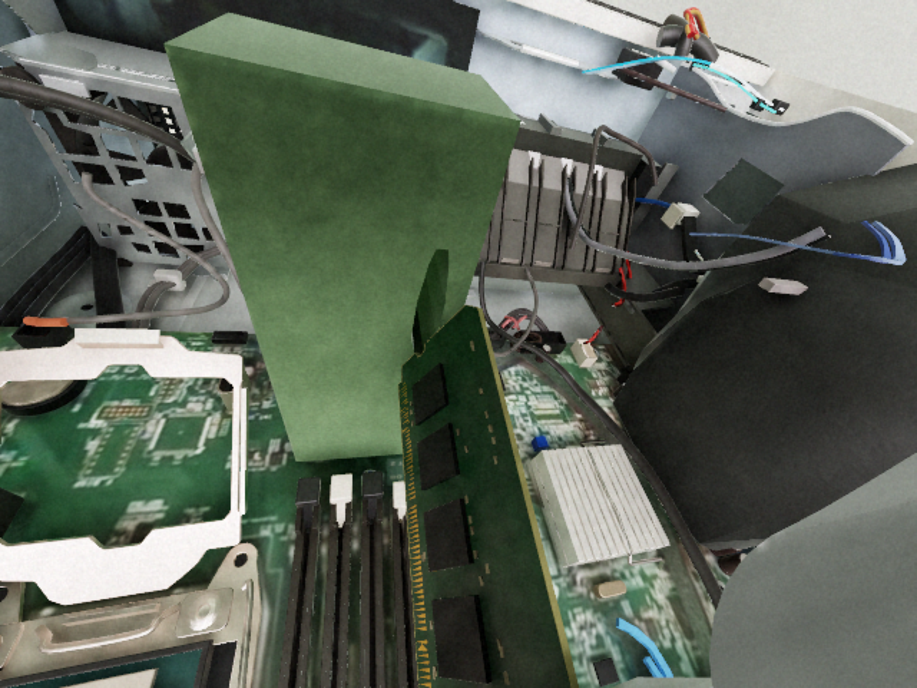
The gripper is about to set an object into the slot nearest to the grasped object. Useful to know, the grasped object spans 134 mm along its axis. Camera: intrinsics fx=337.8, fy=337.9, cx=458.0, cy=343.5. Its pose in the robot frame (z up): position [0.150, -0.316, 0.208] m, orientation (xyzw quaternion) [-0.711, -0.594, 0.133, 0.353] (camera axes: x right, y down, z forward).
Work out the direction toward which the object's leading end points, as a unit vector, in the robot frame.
[-0.99, 0.08, 0.12]

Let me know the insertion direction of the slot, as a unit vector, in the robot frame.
[-1.00, 0.09, 0.00]

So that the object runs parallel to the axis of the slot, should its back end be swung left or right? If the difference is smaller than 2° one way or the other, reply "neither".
neither

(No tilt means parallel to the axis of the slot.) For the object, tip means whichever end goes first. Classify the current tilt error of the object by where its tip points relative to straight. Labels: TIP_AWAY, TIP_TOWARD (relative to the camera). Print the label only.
TIP_TOWARD

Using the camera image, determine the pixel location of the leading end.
(433, 337)

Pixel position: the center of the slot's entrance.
(429, 311)

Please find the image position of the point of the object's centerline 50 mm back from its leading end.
(474, 616)

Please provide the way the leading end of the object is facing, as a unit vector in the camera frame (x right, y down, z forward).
[-0.16, -0.82, 0.55]

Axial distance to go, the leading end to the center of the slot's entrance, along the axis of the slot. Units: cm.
0.82 cm

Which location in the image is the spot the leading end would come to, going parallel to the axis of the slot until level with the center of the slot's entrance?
(429, 312)

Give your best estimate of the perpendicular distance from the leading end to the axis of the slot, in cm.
0.02 cm
